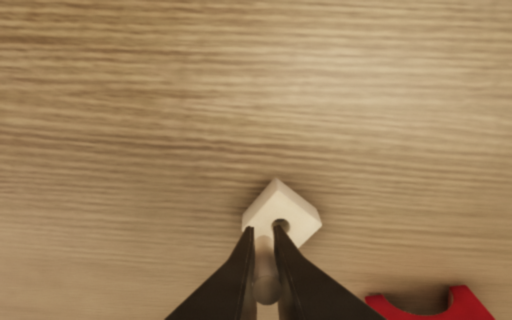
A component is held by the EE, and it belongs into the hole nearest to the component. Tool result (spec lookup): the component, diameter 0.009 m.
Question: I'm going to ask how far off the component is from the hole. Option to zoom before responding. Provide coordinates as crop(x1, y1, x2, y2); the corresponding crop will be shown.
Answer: crop(180, 160, 340, 320)
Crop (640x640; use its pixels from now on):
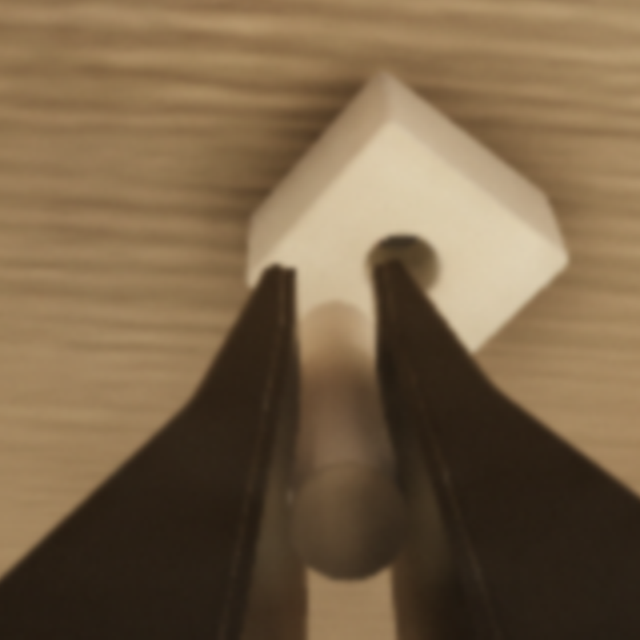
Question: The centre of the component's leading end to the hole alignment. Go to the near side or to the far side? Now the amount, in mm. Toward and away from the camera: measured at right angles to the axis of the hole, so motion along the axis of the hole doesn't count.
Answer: 4 mm to the far side
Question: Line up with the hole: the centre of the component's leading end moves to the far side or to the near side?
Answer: far side
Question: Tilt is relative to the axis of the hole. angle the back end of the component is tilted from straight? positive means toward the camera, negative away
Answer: +19°
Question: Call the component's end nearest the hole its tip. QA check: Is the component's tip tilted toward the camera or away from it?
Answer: The tip is tilted 19° away from the camera.
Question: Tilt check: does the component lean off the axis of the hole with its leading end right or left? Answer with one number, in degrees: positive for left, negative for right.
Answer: 1
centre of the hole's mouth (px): (402, 270)
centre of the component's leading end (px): (335, 340)
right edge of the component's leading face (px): (376, 337)
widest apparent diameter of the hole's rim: 76 px
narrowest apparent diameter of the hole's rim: 66 px
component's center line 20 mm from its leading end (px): (339, 398)
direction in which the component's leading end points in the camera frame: [0.01, -0.02, 1.00]
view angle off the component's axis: 15°
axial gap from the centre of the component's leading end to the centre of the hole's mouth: 20 mm
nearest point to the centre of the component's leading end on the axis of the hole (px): (415, 365)
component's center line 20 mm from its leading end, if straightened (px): (340, 462)
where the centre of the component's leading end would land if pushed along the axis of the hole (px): (331, 247)
